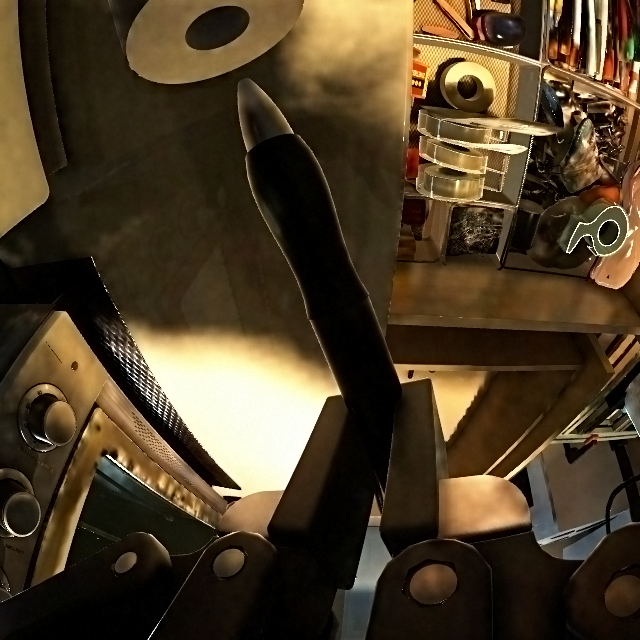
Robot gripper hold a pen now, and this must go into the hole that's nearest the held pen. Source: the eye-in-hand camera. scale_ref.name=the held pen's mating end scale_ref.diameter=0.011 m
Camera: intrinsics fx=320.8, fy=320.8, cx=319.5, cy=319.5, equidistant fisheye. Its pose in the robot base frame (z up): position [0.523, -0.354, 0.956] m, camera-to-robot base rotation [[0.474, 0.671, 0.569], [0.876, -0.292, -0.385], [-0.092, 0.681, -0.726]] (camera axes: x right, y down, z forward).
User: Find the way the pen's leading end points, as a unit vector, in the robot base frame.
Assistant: [-0.90, 0.02, -0.44]
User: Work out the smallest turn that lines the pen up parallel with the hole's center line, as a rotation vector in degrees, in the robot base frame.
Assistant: [0, 4, 1]
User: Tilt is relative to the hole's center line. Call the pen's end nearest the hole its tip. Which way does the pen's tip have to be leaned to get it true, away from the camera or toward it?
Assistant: Toward
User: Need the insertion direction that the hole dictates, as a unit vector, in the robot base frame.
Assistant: [-0.92, 0.00, -0.38]
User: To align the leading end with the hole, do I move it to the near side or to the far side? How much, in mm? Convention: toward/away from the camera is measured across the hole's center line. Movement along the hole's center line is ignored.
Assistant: near side, 2.2 mm
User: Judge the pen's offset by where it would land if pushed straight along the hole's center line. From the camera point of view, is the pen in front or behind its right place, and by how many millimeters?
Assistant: Behind, 2.2 mm
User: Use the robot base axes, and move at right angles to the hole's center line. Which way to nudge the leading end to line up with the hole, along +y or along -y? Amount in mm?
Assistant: +y, 0.7 mm
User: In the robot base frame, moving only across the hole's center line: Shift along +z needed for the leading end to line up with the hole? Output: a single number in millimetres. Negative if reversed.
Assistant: +2.0
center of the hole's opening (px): [217, 28]
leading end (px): [243, 81]
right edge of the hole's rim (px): [249, 15]
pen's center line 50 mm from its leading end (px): [340, 315]
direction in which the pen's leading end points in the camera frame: [-0.37, -0.91, -0.20]
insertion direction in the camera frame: [-0.40, -0.88, -0.25]
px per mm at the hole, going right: 5.0
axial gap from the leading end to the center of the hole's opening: 14.4 mm
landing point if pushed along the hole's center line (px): [220, 34]
